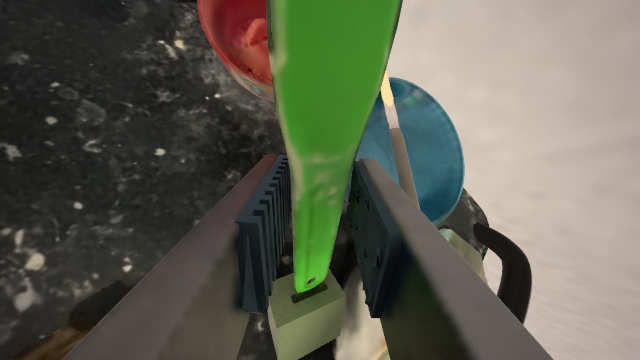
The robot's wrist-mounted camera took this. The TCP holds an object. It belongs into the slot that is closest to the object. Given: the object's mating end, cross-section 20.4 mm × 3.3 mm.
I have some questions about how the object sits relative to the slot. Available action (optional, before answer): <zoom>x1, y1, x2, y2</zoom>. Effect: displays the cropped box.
<zoom>230, 120, 410, 300</zoom>
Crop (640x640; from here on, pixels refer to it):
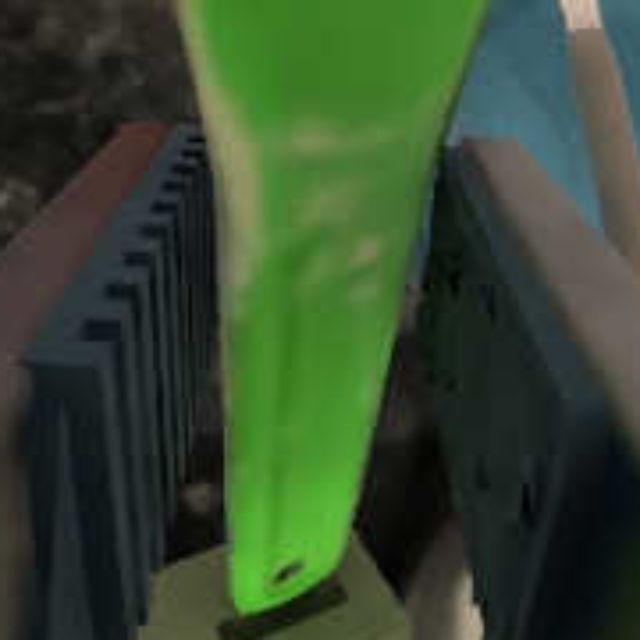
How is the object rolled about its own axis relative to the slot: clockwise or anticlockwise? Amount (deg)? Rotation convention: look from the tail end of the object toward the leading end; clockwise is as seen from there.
2° anticlockwise
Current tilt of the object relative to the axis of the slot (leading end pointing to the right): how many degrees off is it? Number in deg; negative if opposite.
-2
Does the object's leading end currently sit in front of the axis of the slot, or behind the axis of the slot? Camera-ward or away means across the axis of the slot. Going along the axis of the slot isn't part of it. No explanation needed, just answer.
behind
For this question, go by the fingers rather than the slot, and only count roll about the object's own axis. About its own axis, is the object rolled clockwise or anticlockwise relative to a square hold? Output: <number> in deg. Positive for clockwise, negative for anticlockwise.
-29
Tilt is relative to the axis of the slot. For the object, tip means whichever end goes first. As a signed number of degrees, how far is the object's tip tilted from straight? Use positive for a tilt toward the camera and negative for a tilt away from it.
-14°
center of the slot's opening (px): [283, 612]
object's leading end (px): [287, 590]
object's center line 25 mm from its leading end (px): [295, 519]
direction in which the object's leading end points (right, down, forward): [-0.08, 0.76, 0.64]
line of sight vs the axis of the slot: 34°
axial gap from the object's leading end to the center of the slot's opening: 2.7 mm
